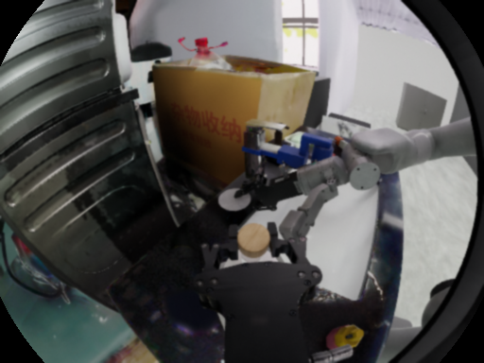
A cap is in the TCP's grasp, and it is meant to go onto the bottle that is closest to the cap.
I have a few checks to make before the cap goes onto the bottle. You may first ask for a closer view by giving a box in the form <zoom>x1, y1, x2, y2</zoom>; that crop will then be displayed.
<zoom>220, 190, 320, 290</zoom>
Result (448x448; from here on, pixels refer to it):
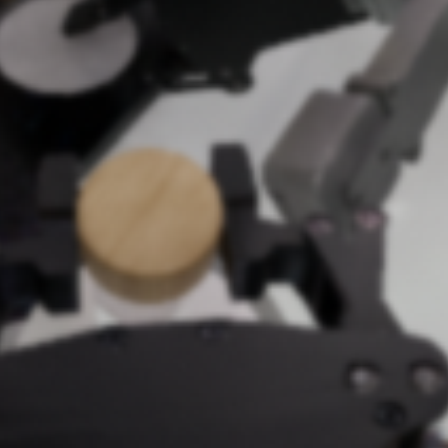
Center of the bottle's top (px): (141, 284)
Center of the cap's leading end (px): (148, 241)
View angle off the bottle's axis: 30°
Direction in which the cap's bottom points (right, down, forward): [0.05, 0.69, 0.73]
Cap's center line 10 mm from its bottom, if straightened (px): (149, 216)
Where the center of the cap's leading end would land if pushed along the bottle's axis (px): (148, 295)
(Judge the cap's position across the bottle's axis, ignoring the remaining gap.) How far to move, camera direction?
3.1 mm away from the camera.
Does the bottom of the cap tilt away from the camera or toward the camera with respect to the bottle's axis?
Away
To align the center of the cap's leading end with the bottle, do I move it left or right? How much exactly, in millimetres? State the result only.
1.7 mm left
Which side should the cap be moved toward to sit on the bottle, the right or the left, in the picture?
left
